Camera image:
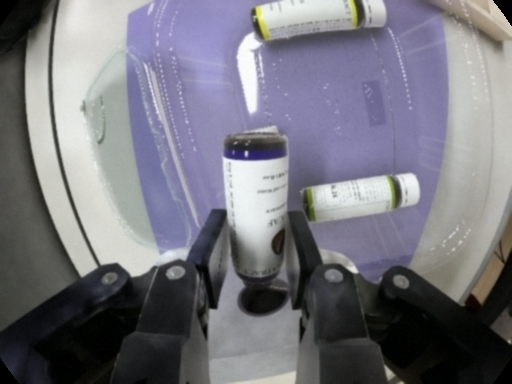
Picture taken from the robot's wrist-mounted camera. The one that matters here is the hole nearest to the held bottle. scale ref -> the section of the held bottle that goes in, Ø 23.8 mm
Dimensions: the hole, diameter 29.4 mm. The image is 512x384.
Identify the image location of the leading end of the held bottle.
(258, 278)

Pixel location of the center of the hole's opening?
(263, 295)

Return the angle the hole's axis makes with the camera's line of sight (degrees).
44°

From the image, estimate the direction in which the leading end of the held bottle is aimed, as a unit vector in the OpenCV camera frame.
[0.02, 0.92, 0.39]

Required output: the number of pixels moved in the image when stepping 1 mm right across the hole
1.6

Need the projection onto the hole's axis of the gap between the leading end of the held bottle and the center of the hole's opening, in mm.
25.3 mm

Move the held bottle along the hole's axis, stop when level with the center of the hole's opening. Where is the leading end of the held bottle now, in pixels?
(269, 308)

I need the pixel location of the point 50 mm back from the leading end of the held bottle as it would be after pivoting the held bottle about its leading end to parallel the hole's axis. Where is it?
(226, 187)

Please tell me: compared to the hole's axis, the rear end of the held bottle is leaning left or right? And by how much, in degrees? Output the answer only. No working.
right, 13°

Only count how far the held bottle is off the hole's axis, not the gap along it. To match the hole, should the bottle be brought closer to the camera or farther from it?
Farther

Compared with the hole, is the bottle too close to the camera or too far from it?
Too close

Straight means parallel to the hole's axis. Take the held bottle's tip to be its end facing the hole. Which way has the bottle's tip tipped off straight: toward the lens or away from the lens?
Away from the lens, by 7°.

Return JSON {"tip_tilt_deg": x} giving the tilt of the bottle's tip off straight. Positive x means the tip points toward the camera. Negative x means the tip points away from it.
{"tip_tilt_deg": -7}
